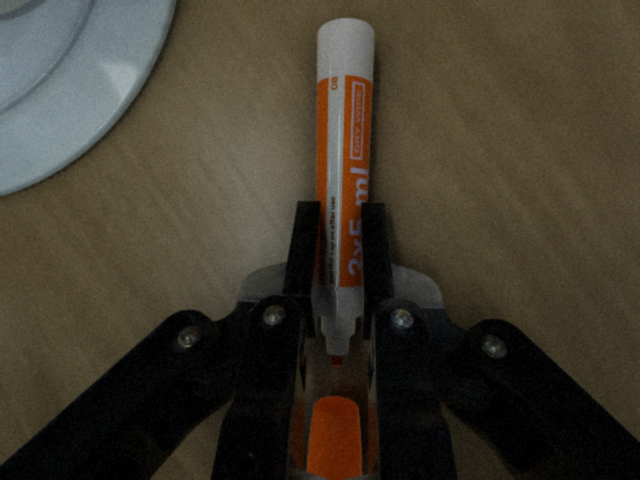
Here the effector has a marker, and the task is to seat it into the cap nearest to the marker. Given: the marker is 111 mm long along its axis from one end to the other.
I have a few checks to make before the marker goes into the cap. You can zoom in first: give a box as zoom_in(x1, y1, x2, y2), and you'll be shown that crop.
zoom_in(250, 290, 440, 480)
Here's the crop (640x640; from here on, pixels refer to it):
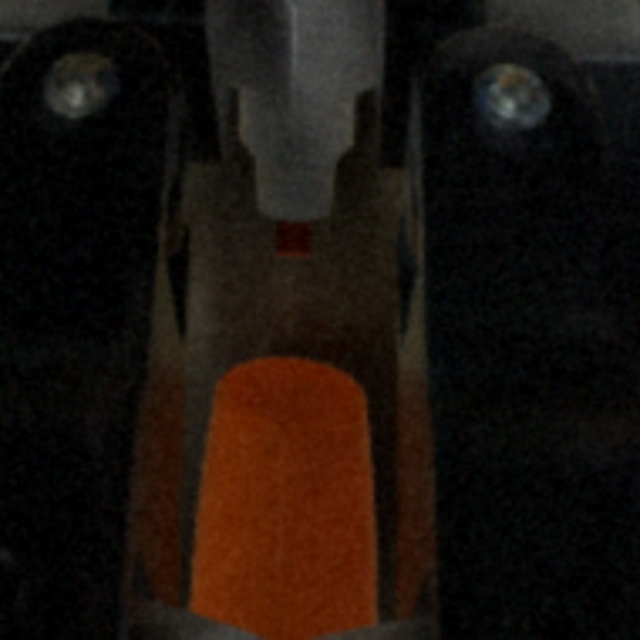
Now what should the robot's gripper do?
Swing the marker's tail end 2.3° away from the camera, pivoting on its leading end. Move the marker 1.8 mm toward the camera. Then slide it straight in.
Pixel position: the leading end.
(292, 262)
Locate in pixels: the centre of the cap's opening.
(290, 390)
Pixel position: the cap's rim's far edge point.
(291, 360)
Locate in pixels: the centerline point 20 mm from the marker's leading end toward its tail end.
(298, 66)
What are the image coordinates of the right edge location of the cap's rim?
(355, 394)
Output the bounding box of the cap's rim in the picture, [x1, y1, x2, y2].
[226, 360, 355, 422]
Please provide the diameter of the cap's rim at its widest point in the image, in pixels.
129 px
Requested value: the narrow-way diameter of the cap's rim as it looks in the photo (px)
61 px
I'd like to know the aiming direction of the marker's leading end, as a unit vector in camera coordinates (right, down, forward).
[-0.02, 1.00, 0.05]
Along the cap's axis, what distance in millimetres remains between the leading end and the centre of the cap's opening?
12.1 mm
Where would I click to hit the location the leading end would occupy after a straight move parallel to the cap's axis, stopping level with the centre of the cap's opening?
(288, 381)
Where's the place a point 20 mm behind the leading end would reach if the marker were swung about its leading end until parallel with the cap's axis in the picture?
(300, 65)
